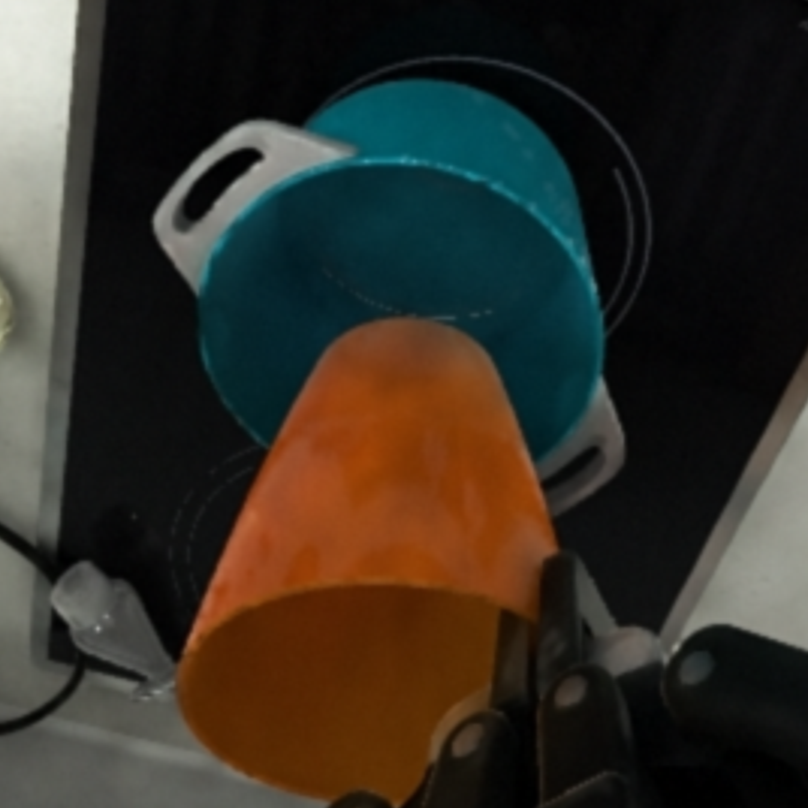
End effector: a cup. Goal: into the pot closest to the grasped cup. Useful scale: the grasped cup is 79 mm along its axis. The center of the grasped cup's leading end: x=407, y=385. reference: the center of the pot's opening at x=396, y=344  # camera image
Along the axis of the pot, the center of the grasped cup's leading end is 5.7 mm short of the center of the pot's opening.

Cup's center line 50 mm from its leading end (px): x=394, y=560

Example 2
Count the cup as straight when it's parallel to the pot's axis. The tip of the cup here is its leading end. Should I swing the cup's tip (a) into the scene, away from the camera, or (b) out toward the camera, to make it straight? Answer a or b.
a

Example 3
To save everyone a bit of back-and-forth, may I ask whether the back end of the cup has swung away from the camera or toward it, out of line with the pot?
Away

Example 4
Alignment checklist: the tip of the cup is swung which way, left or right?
left

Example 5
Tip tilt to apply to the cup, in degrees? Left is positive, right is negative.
-5.5°
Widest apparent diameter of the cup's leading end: 185 px
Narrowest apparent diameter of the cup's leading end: 133 px

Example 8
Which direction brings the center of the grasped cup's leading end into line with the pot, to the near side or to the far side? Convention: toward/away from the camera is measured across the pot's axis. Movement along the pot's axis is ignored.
Near side

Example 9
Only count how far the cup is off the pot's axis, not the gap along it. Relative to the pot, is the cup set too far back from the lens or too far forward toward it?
Too far back from the lens, 8.3 mm.
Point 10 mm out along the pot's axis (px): x=391, y=367
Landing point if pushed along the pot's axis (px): x=409, y=371

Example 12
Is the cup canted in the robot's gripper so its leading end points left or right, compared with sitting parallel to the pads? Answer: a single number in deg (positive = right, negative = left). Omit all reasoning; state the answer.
7.9
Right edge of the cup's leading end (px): x=497, y=398
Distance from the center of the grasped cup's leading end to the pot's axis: 0.98 cm
